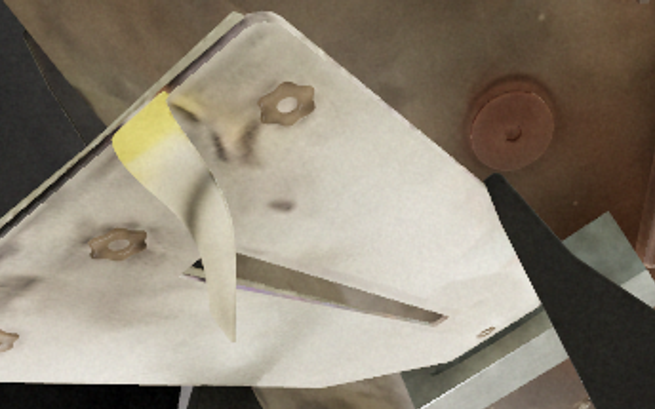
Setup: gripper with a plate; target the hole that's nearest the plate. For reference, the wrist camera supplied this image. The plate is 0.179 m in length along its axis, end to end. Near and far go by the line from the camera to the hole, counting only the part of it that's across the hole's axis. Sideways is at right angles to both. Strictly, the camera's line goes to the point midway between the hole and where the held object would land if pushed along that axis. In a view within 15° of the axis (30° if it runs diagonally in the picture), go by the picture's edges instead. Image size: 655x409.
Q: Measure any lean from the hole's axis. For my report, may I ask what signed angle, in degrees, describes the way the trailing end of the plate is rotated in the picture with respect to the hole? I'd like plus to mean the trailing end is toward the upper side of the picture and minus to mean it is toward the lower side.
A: -6°
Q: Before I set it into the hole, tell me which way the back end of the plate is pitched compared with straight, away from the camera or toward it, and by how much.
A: Toward the camera by 7°
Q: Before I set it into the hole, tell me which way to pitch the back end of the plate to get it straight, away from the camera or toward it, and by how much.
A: Away from the camera by 7°
